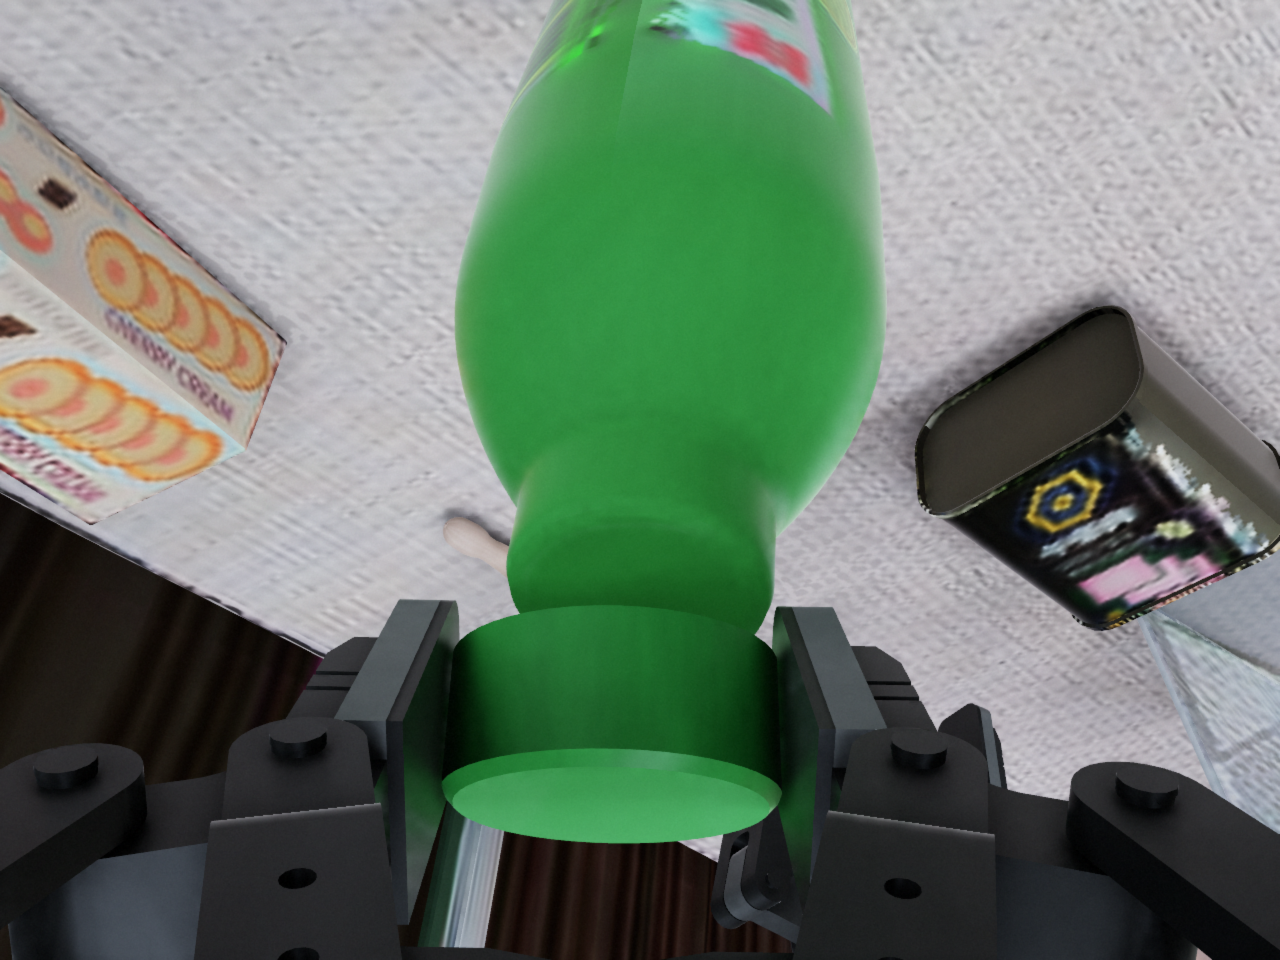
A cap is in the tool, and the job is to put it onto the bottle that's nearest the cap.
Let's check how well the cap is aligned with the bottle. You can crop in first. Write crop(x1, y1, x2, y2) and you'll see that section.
crop(380, 360, 980, 960)
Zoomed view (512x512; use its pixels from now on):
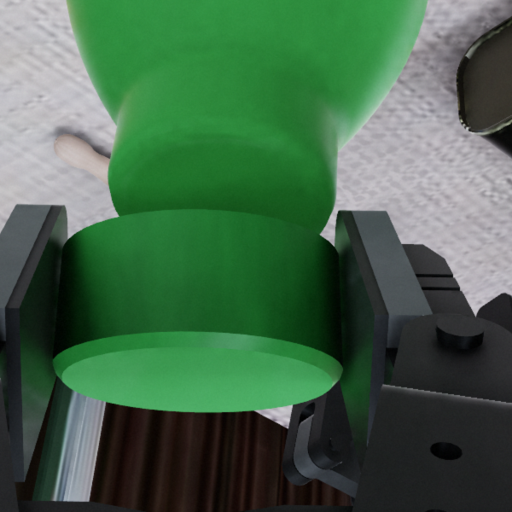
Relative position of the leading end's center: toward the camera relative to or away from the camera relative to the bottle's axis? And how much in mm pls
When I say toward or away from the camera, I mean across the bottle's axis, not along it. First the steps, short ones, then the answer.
Leading end at (200, 261), bottle at (219, 202)
Gap along the axis ≈ 7.8 mm
Pushed straight on, it lands at (206, 218)
Its miss has a component of 17.1 px away from the camera
Scale that way ≈ 4.04 px/mm
Offset = 17.1 / 4.04 = 4.2 mm
Final answer: away, 4.2 mm
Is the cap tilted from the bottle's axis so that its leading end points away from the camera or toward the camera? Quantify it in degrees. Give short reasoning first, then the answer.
Leading end at (200, 261)
10 mm back along its center line: (198, 329)
If it were straight, that would be at (193, 321)
The difference has a component of 9.2 px away from the camera
At about 3.73 px/mm, that's 9.2 / 3.73 = 2.5 mm
Its back end leans asin(2.5 / 10) = 14° that way, so its leading end points toward the camera
Final answer: toward, 14 degrees
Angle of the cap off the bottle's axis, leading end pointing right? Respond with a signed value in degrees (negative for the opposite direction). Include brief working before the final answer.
Leading end at (200, 261)
10 mm back along its center line: (198, 329)
If it were straight, that would be at (193, 321)
The difference has a component of 6.6 px right
At about 7.17 px/mm, that's 6.6 / 7.17 = 0.9 mm
Its back end leans asin(0.9 / 10) = 5° that way, so its leading end points left
Final answer: -5
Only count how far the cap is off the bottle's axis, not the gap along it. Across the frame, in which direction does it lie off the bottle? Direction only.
left
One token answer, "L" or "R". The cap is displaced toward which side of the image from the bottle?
L
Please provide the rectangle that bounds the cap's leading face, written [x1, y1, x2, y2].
[62, 209, 338, 303]
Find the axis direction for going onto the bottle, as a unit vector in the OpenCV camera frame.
[0.09, -0.73, 0.67]
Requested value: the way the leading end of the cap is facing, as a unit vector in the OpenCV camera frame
[0.02, -0.88, 0.47]
